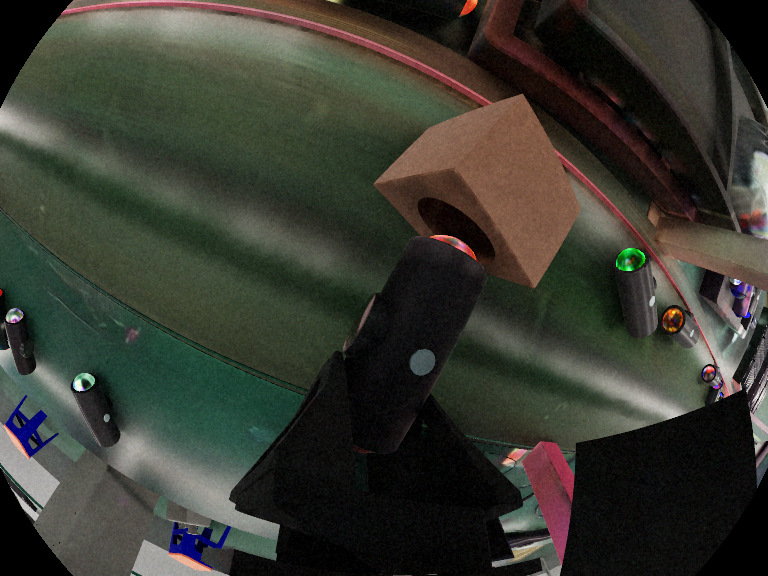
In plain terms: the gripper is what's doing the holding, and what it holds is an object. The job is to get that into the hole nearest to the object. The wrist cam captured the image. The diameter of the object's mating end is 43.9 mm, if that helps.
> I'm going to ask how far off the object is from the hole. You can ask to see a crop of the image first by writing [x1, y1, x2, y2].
[220, 150, 570, 500]
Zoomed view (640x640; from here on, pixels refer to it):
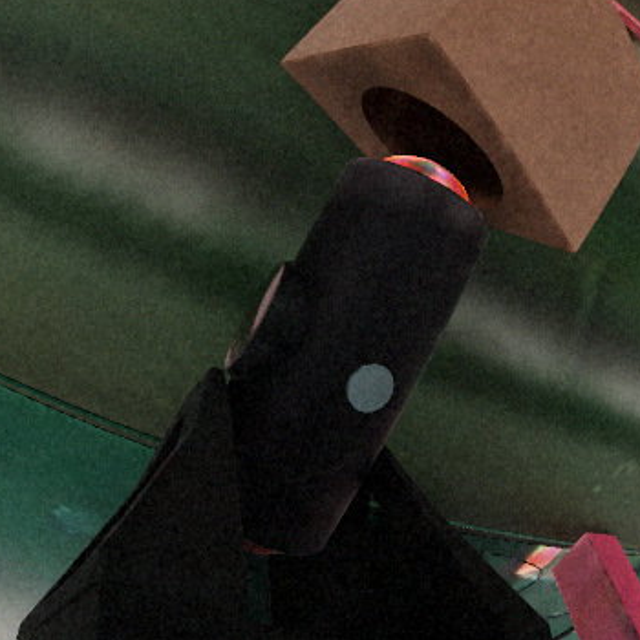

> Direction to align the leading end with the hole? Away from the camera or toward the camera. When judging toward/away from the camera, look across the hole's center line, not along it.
toward

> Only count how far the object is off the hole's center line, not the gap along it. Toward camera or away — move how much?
3.2 mm toward the camera.

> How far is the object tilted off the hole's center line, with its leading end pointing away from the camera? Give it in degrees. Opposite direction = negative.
1
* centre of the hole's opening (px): [429, 150]
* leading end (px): [433, 167]
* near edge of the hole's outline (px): [452, 120]
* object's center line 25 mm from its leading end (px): [394, 246]
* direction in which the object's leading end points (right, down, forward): [0.47, -0.88, 0.10]
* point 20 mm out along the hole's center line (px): [386, 204]
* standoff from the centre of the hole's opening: 2.2 mm
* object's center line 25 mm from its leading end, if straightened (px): [378, 236]
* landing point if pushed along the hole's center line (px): [437, 162]
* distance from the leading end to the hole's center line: 4.9 mm
